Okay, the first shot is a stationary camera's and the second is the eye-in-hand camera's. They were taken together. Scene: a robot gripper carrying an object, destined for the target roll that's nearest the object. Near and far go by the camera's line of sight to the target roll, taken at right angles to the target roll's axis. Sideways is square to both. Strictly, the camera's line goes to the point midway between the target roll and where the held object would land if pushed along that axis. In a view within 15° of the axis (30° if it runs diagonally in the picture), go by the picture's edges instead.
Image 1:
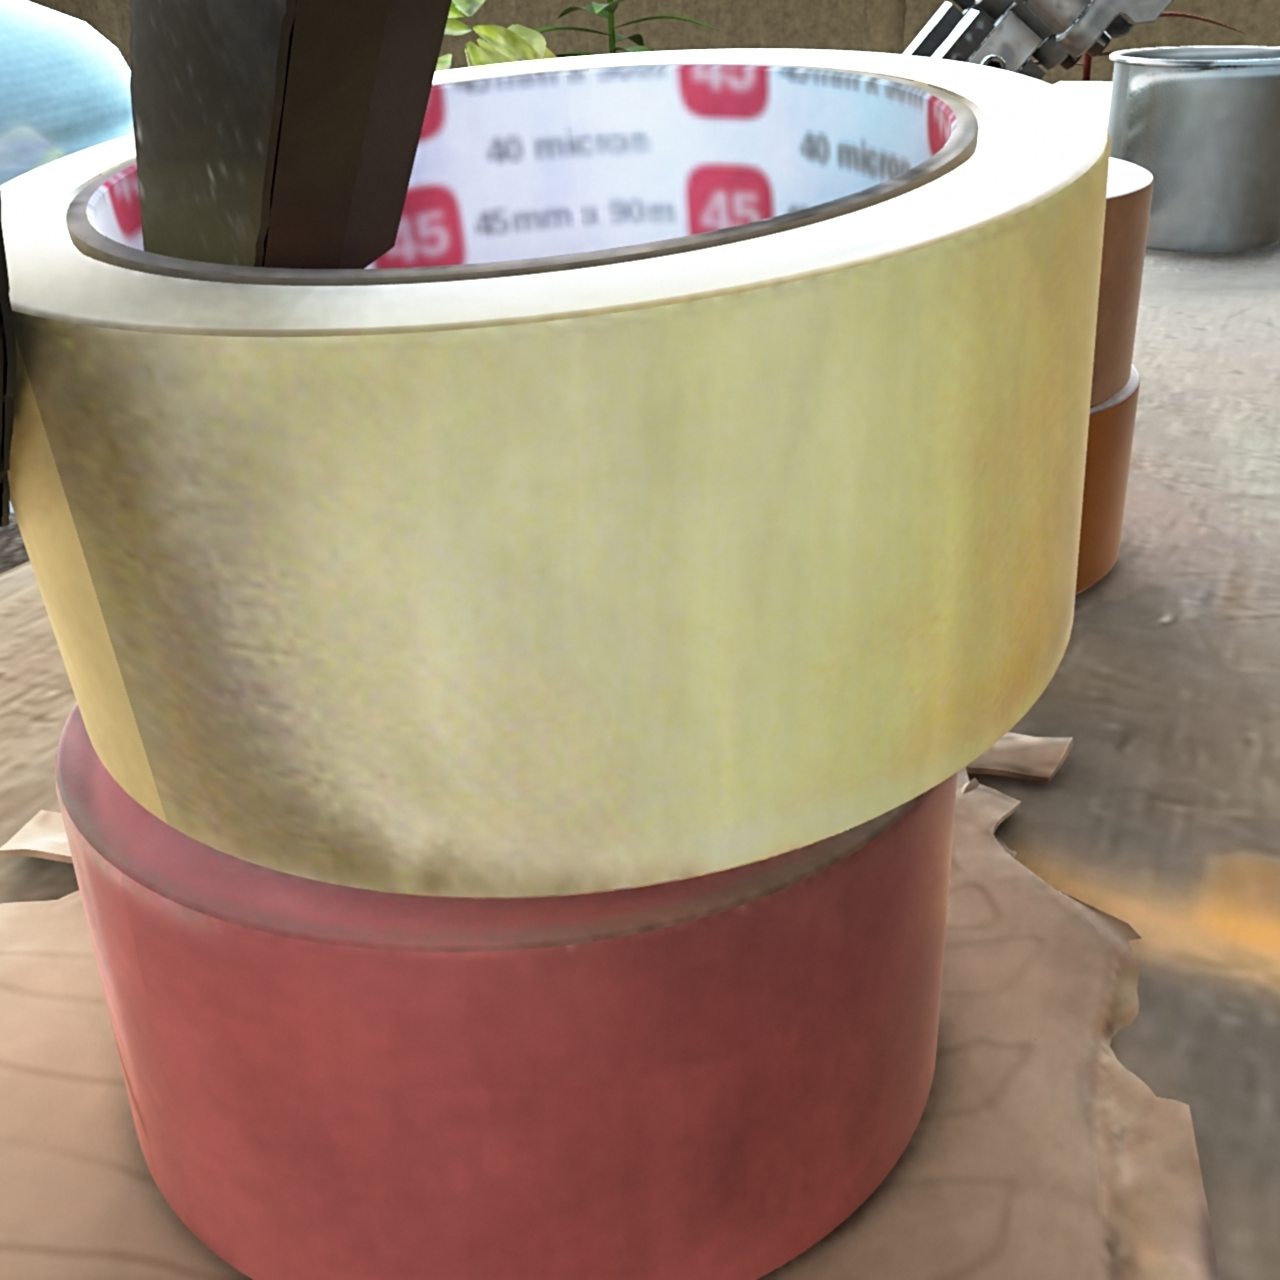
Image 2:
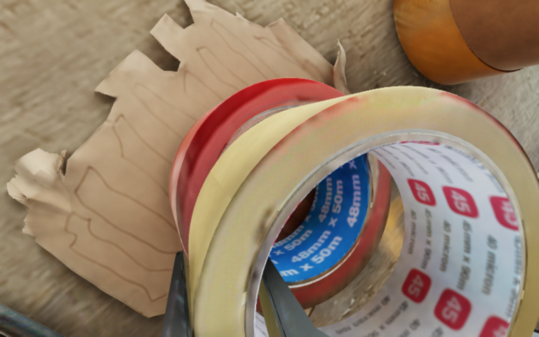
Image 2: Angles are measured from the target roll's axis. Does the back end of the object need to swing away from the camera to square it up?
Yes
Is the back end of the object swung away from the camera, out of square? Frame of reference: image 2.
No
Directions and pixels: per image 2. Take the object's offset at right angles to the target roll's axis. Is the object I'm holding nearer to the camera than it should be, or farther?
It's farther than it should be.
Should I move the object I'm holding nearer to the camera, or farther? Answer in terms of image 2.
I should move it nearer.
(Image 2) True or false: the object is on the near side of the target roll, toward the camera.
False
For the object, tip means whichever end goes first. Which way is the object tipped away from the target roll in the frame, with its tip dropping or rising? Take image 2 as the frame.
rising
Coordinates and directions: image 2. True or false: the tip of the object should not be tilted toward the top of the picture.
True
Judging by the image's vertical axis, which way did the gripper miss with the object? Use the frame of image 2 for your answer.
Down
